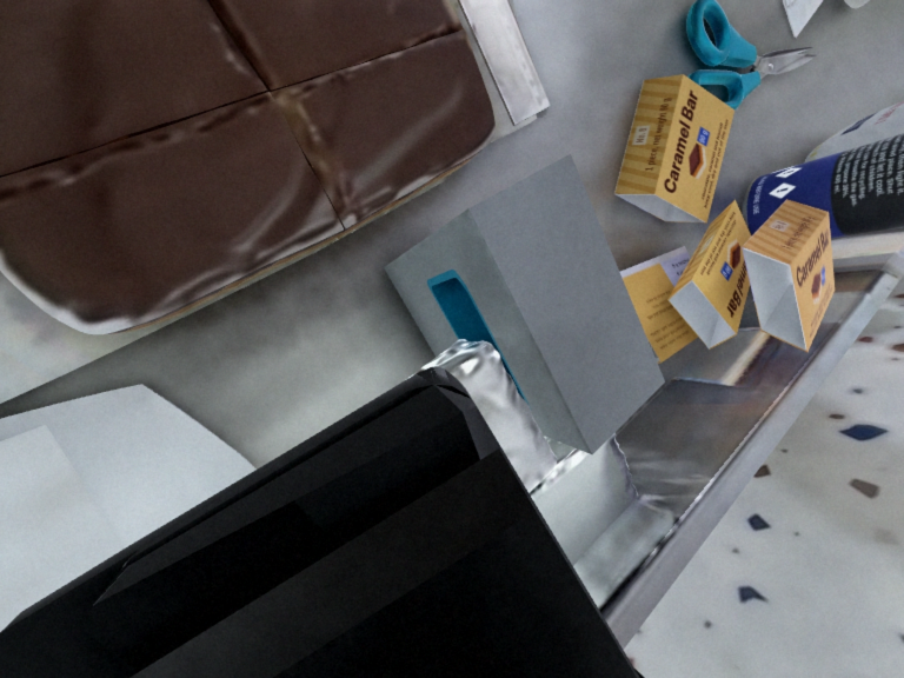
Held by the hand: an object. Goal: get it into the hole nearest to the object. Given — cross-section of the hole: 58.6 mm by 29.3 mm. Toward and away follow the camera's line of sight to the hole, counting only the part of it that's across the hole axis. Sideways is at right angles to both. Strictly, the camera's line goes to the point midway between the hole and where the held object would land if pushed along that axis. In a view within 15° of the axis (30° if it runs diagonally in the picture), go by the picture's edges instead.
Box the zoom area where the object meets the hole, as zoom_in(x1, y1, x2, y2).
zoom_in(280, 140, 710, 570)
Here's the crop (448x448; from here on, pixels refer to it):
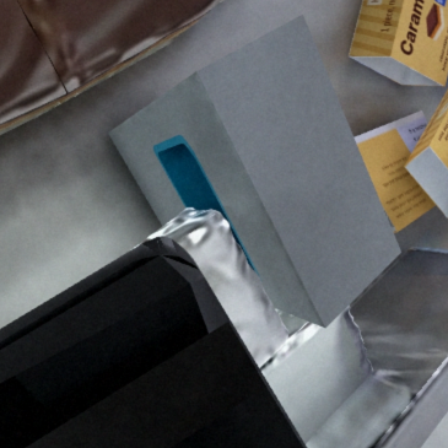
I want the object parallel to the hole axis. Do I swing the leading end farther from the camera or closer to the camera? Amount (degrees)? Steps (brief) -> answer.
Leading end at (242, 268)
10 mm back along its center line: (222, 284)
If it were straight, that would be at (222, 284)
The difference has a component of 0.4 px farther from the camera
At about 0.92 px/mm, that's 0.4 / 0.92 = 0.4 mm
Its tail end leans asin(0.4 / 10) = 2° that way, so its leading end points closer to the camera
Answer: 2° farther
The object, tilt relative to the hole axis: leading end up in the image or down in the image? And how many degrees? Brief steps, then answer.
Leading end at (242, 268)
10 mm back along its center line: (222, 284)
If it were straight, that would be at (222, 284)
The difference has a component of 0.1 px down in the image
At about 2.88 px/mm, that's 0.1 / 2.88 = 0.0 mm
Its tail end leans asin(0.0 / 10) = 0° that way
Answer: 0°
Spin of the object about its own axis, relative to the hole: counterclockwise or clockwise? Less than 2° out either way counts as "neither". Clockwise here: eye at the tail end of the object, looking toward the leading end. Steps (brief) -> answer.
Across its leading end, its midline runs from (208, 206) to (273, 324)
Matched to the hole, that would run from (207, 206) to (274, 324)
So it's rolled about 1° clockwise
Answer: neither
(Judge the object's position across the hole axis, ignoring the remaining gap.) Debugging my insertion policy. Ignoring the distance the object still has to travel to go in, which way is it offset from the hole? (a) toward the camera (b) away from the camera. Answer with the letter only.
a
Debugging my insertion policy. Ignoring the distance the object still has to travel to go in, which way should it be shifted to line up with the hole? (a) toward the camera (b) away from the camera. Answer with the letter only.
b
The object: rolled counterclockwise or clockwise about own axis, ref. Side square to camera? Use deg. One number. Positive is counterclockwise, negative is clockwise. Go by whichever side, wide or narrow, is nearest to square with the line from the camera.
-30
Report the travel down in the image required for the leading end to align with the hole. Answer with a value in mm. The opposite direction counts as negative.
-25.0
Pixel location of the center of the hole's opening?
(205, 212)
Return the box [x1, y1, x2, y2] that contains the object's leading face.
[198, 206, 290, 329]
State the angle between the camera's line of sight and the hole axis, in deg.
67
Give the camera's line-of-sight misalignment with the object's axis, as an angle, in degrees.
70
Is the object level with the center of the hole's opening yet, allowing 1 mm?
No
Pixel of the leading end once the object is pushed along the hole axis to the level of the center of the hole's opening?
(252, 260)
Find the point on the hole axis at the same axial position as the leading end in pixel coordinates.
(195, 219)
